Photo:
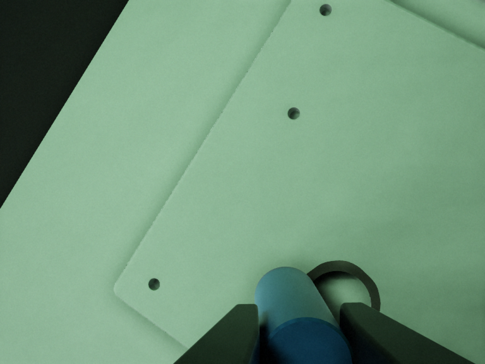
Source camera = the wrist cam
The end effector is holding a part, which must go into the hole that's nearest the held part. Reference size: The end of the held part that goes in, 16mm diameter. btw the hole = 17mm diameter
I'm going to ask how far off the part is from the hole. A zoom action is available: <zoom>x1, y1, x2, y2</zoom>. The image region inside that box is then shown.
<zoom>130, 84, 410, 364</zoom>
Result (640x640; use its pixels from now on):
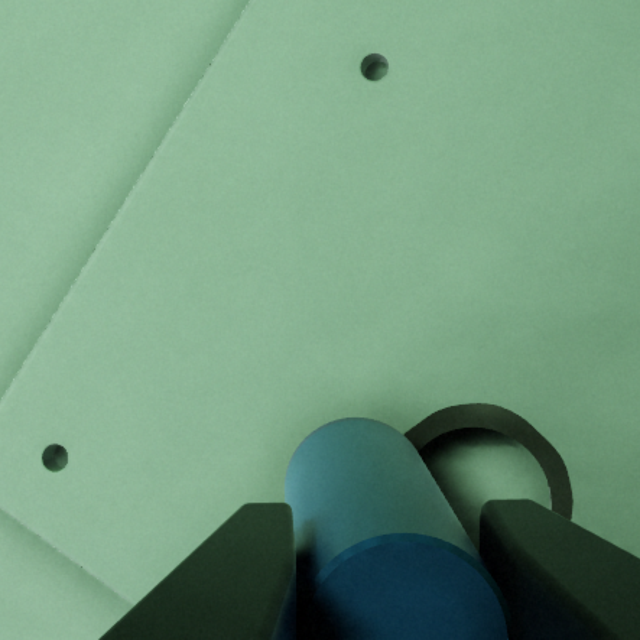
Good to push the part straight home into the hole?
No. Tilt the part's rear end 10.5° left and 6.6° up in the image, pivoting on its leading end. Shift the part 13 mm right and 2 mm down in the image. Then push it straight in.
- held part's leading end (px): [355, 487]
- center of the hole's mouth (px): [474, 503]
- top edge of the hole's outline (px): [473, 426]
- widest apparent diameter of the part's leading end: 143 px
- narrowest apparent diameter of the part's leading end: 141 px
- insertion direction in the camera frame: [0.19, 0.10, 0.98]
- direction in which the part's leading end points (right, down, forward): [0.01, -0.01, 1.00]
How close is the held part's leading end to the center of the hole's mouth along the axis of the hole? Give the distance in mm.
Hard to tell when looking along the axis: probably 0 to 16 mm. A look from the side would help.
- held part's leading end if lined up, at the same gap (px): [473, 509]
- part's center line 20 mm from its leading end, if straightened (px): [332, 509]
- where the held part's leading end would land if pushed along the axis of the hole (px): [361, 482]
